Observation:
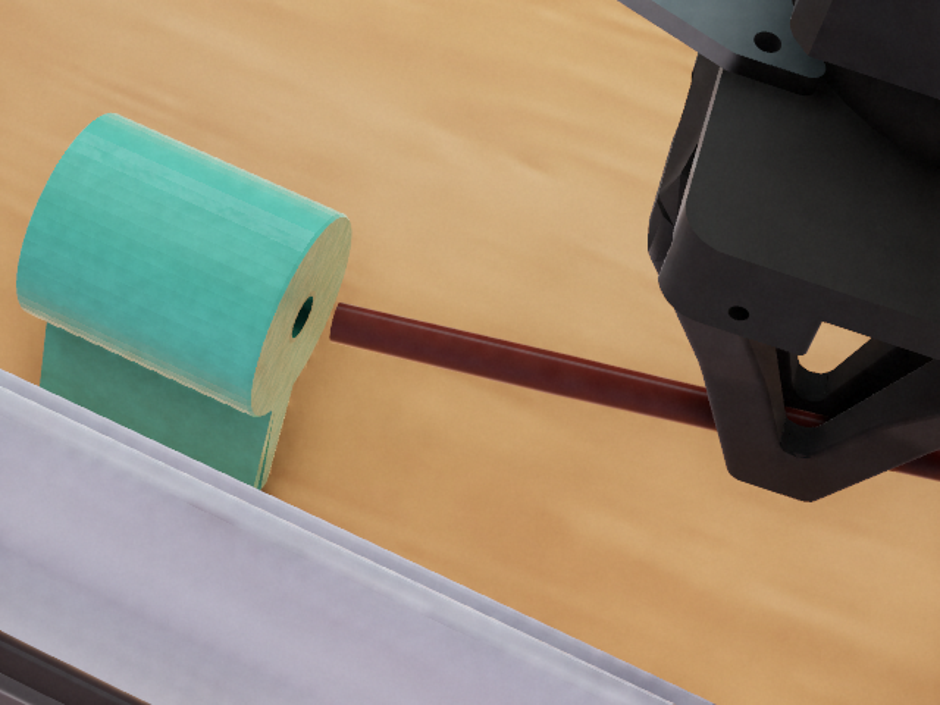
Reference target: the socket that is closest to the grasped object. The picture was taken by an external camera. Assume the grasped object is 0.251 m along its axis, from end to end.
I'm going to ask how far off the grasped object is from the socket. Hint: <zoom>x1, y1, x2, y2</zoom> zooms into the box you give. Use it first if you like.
<zoom>210, 170, 520, 480</zoom>
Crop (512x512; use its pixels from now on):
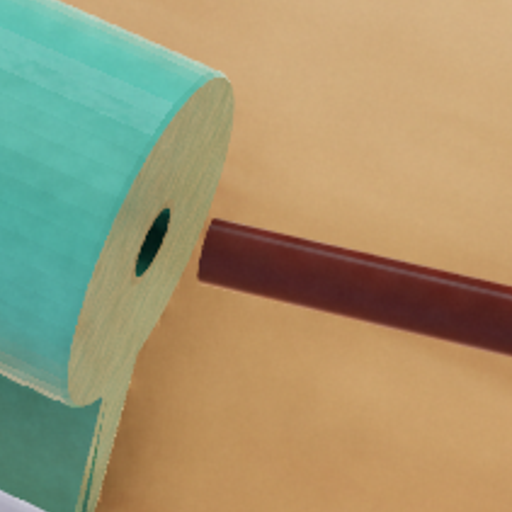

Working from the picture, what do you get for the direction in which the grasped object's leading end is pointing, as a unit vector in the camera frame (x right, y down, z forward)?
[-0.97, -0.22, 0.12]

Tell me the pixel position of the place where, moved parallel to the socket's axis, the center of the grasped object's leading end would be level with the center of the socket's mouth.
(151, 225)

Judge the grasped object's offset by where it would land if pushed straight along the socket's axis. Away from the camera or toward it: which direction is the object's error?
Toward the camera.

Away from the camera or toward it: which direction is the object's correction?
Away from the camera.

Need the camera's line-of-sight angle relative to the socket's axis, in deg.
77 degrees

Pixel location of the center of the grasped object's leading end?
(206, 250)

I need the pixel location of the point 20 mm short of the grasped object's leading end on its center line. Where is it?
(408, 297)

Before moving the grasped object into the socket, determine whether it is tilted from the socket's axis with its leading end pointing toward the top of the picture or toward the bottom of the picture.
down

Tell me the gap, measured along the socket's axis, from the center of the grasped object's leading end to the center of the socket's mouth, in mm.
6.0 mm

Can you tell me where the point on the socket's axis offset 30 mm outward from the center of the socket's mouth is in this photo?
(432, 368)

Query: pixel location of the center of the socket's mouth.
(152, 242)
